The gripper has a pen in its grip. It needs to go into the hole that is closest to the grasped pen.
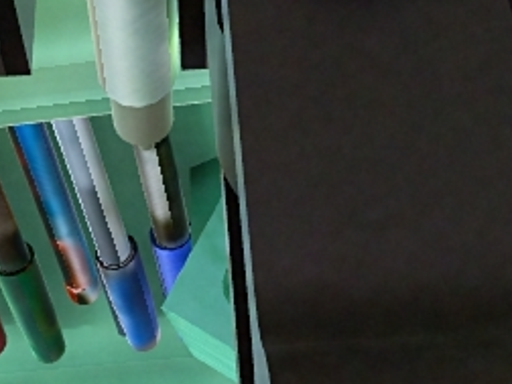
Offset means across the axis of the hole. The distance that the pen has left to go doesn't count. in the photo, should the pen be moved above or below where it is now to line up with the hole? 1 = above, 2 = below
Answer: 1

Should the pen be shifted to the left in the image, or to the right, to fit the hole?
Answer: It should be shifted to the right.

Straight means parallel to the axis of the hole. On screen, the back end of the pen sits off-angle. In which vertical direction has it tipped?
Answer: Up

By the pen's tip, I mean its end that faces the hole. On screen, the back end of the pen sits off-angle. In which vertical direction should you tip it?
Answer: Down

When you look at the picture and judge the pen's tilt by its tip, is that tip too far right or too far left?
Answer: The tip is too far left.
